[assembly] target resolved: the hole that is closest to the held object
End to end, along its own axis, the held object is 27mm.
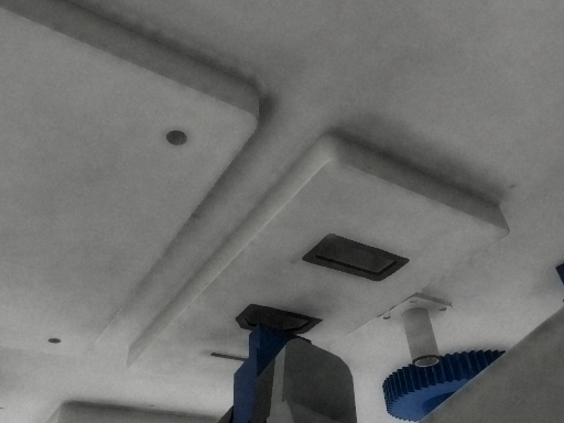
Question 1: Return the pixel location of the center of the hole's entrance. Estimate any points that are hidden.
(275, 322)
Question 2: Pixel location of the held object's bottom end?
(278, 339)
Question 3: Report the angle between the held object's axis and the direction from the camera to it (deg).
52 deg
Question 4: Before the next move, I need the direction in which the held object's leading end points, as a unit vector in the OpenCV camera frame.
[-0.06, -0.55, 0.83]
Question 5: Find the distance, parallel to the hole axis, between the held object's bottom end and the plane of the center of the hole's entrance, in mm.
4 mm
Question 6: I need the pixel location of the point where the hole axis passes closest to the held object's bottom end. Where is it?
(276, 335)
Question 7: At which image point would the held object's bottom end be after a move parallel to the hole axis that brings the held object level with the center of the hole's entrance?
(277, 326)
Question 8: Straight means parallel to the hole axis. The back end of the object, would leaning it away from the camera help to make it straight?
Yes
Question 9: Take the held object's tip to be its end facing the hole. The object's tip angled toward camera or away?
away
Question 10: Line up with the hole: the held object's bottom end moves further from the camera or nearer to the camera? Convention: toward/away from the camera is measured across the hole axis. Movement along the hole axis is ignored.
nearer
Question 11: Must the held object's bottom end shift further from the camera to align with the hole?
no
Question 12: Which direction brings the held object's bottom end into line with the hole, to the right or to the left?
left
